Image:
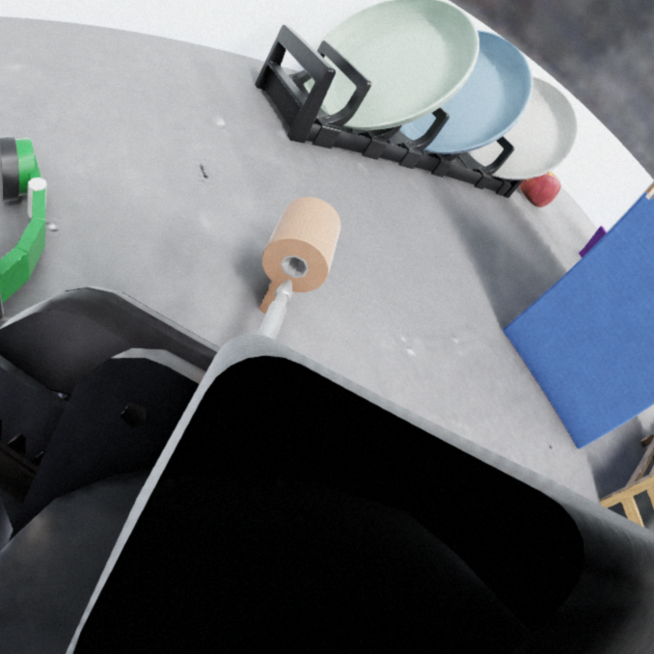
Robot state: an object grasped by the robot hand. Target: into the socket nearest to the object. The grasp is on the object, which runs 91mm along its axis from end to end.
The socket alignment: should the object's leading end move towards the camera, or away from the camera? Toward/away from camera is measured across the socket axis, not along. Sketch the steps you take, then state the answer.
Leading end at (288, 281), socket at (294, 266)
Gap along the axis ≈ 8.0 mm
Pushed straight in, it lands at (292, 270)
Its miss has a component of 4.1 px away from the camera
Scale that way ≈ 1.64 px/mm
Offset = 4.1 / 1.64 = 2.5 mm
Answer: towards
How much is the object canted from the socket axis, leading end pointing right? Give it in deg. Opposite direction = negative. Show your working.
Leading end at (288, 281)
30 mm back along its center line: (270, 328)
If it were straight, that would be at (270, 328)
The difference has a component of 0.6 px left
At about 2.49 px/mm, that's 0.6 / 2.49 = 0.2 mm
Its tail end leans asin(0.2 / 30) = 0° that way
Answer: 0
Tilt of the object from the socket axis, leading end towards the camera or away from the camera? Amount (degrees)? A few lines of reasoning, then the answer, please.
If it were straight, the object would be seen about 42° from end-on
It's seen about 42° from end-on
Its tail end leans 42 - 42 = 0°
Answer: 0°
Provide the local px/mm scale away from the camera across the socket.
1.7
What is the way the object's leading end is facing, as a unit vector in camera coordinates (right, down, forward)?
[0.30, -0.62, 0.72]
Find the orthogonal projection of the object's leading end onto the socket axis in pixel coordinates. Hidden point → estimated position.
(290, 277)
